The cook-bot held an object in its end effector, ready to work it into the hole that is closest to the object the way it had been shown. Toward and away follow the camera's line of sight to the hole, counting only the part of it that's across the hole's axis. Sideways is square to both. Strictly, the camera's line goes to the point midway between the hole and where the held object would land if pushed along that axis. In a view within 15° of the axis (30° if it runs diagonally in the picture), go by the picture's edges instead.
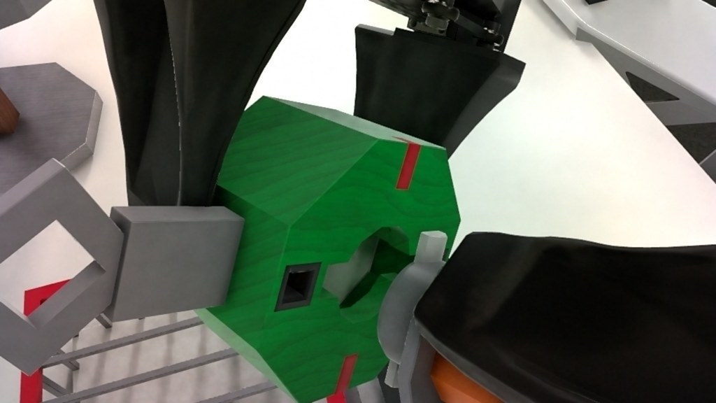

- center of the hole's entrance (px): (375, 274)
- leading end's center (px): (407, 305)
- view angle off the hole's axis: 58.2 deg
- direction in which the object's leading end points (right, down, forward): [-0.75, -0.27, 0.60]
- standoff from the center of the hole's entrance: 14.0 mm
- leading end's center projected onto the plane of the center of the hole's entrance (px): (360, 278)

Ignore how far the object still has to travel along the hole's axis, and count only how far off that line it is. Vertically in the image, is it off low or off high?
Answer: Low

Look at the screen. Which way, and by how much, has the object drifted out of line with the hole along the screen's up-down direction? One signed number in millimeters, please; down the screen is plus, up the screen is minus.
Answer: +2.4 mm

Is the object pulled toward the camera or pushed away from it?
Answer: pulled

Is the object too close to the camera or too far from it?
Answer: Too close
